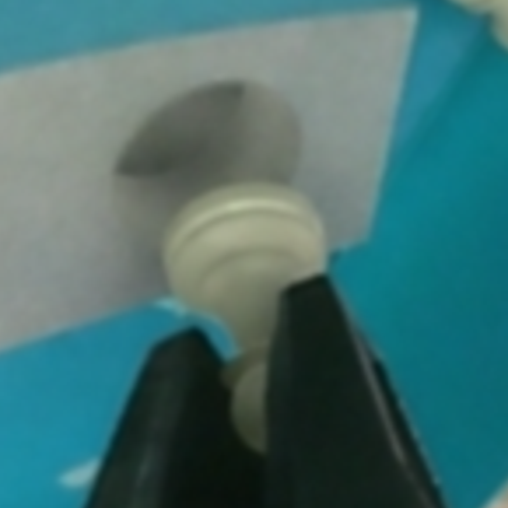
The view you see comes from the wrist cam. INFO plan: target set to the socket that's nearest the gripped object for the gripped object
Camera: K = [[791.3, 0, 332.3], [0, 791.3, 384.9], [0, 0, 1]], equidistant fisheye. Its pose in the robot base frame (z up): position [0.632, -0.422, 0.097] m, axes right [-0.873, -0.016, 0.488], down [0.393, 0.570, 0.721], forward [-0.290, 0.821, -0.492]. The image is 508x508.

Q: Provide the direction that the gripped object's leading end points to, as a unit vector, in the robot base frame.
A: [-0.28, -0.07, -0.96]

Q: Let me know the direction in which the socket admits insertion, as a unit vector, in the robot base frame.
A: [0.00, 0.00, -1.00]

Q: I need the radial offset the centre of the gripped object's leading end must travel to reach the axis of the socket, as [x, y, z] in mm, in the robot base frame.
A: [0.6, -5.2, 0.0]

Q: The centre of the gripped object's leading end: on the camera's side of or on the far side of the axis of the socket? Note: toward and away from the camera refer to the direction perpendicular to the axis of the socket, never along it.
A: far side

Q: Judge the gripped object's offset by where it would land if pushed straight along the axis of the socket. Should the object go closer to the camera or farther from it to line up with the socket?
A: Closer
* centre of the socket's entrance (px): (210, 170)
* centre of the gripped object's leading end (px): (242, 238)
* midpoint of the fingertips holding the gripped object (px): (312, 413)
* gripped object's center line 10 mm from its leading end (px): (258, 315)
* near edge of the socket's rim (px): (163, 102)
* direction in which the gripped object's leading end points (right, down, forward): [-0.22, -0.84, 0.50]
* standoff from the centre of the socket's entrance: 5.6 mm
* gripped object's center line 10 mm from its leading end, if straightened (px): (286, 303)
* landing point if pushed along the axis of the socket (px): (220, 206)
